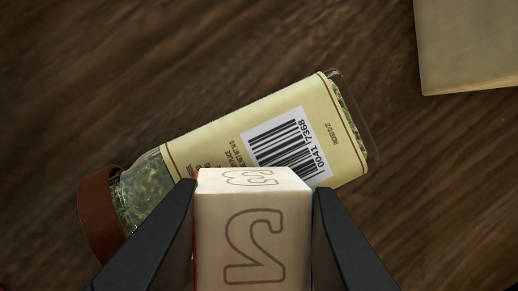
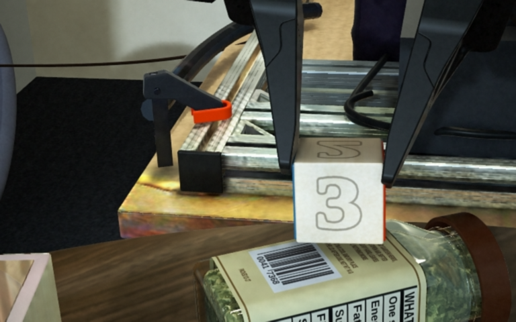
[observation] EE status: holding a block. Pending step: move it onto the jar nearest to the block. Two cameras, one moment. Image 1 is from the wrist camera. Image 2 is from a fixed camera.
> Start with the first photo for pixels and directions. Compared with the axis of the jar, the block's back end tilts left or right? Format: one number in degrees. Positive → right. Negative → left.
1

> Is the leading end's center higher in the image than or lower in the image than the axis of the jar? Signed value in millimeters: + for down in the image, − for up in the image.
13.5

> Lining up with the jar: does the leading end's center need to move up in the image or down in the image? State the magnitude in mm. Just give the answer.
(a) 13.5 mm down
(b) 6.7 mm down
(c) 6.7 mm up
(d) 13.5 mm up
d

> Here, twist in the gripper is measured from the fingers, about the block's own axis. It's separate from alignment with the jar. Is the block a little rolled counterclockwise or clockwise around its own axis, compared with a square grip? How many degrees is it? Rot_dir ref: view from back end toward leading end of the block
counterclockwise, 4 degrees

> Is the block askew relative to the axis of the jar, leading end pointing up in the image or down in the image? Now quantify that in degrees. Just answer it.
up, 7 degrees
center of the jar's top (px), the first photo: (246, 168)
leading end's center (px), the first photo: (245, 209)
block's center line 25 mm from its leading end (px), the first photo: (251, 238)
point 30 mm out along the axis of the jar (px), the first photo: (252, 177)
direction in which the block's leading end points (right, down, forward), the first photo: [-0.11, -0.13, 0.99]
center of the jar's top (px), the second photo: (337, 257)
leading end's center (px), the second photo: (340, 227)
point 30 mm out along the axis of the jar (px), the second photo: (338, 180)
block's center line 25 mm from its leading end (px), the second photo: (340, 161)
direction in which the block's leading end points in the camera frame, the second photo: [0.03, 0.95, 0.32]
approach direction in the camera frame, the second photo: [0.03, 0.90, 0.43]
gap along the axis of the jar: 4.1 mm
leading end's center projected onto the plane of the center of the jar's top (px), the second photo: (340, 237)
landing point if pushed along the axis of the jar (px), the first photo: (244, 207)

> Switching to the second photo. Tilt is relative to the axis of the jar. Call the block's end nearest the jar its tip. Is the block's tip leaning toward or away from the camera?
It's leaning toward the camera.

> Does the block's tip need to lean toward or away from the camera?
It needs to lean away from the camera.

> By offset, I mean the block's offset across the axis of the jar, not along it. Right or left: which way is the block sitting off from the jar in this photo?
right

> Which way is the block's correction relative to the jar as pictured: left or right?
Left
